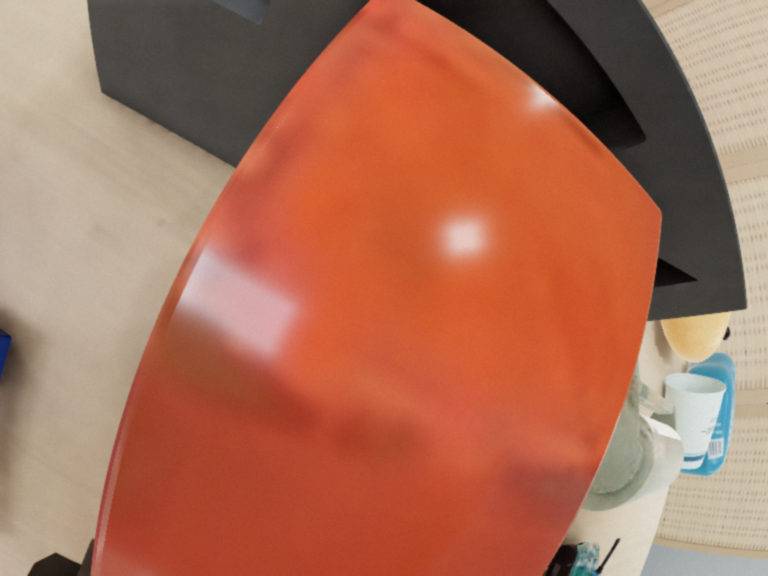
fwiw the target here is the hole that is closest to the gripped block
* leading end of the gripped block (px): [476, 156]
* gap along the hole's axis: 15.0 mm

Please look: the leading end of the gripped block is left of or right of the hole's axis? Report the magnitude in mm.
left, 0.7 mm

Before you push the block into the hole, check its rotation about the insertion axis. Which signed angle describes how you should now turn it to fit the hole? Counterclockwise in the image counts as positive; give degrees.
-11°

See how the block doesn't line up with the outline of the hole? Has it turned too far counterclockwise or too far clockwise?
counterclockwise

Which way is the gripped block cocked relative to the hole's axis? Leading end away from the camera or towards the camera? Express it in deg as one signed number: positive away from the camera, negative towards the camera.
-8
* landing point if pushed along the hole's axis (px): [492, 92]
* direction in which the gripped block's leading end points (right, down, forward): [0.41, -0.89, 0.19]
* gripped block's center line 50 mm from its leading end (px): [303, 538]
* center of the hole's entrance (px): [496, 95]
